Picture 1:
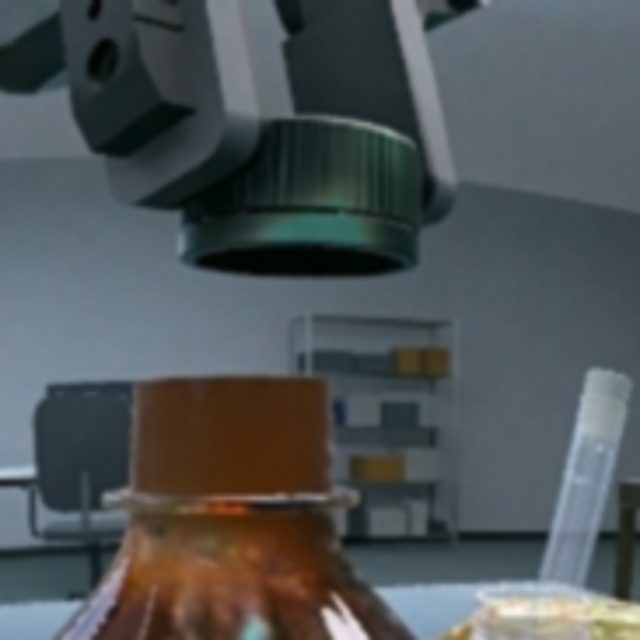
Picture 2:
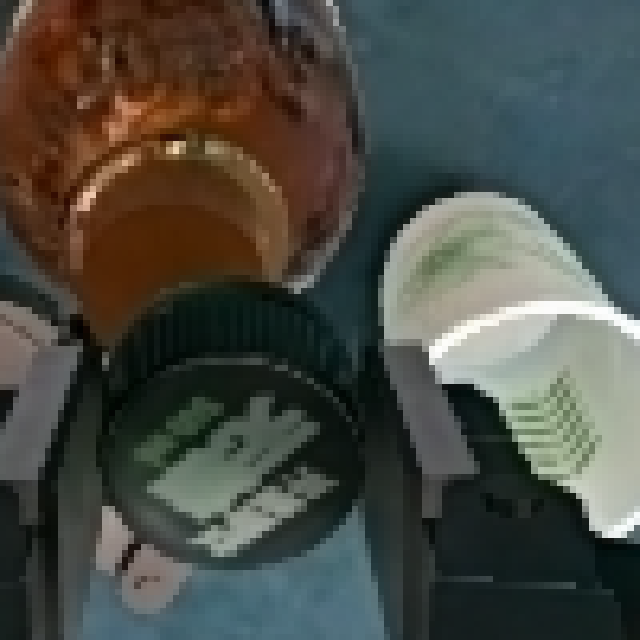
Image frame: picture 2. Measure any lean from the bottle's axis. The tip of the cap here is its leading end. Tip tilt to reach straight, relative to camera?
2° away from the camera.

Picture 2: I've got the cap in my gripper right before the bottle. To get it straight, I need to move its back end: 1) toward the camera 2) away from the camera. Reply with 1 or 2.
1

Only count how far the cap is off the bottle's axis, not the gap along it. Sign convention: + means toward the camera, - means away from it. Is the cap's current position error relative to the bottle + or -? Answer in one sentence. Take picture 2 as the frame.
The error is -.

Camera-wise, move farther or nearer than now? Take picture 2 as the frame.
Nearer

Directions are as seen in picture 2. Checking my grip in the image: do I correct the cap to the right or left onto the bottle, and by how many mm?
Left, 7.7 mm
